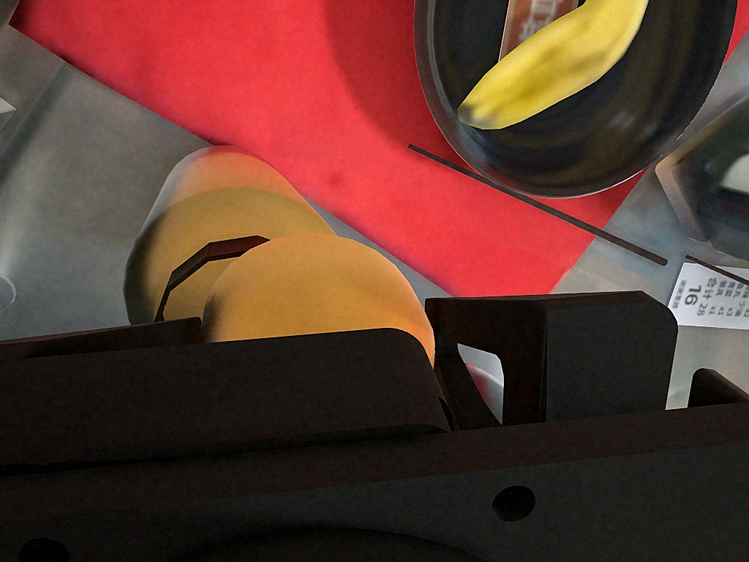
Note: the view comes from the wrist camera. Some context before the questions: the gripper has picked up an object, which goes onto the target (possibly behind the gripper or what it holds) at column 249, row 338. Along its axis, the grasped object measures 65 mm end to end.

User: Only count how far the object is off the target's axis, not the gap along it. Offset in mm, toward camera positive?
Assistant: 4 mm
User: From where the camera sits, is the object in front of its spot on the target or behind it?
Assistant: in front
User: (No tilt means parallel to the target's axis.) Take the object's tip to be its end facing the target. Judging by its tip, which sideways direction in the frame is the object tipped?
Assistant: Right
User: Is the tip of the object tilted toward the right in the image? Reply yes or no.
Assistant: yes
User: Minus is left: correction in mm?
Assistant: -19 mm
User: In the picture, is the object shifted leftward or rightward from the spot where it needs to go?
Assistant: It's shifted rightward.
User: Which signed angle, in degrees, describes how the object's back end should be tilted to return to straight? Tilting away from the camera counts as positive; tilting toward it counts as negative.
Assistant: -8°
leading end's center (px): (314, 332)
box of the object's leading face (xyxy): [203, 233, 420, 414]
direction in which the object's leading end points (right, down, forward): [-0.13, -0.47, 0.87]
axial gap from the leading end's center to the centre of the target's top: 10 mm
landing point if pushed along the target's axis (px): (310, 317)
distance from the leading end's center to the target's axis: 19 mm
